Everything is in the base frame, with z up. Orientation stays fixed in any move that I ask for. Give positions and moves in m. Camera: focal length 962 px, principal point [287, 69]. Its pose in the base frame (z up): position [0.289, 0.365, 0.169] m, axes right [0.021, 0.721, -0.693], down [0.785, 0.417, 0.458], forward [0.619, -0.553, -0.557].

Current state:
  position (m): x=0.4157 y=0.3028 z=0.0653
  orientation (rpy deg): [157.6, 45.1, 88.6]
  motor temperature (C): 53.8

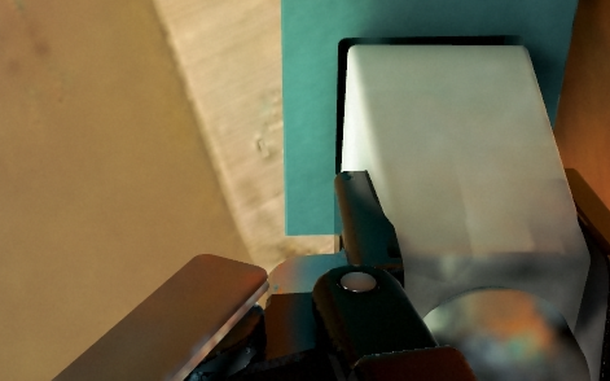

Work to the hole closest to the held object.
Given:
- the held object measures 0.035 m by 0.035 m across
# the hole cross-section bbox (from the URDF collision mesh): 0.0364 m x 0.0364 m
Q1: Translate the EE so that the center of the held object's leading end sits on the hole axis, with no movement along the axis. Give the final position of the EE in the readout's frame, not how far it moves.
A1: x=0.4159 y=0.3024 z=0.0657
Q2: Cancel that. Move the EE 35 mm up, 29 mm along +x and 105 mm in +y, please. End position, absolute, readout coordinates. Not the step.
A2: x=0.4447 y=0.4078 z=0.1003
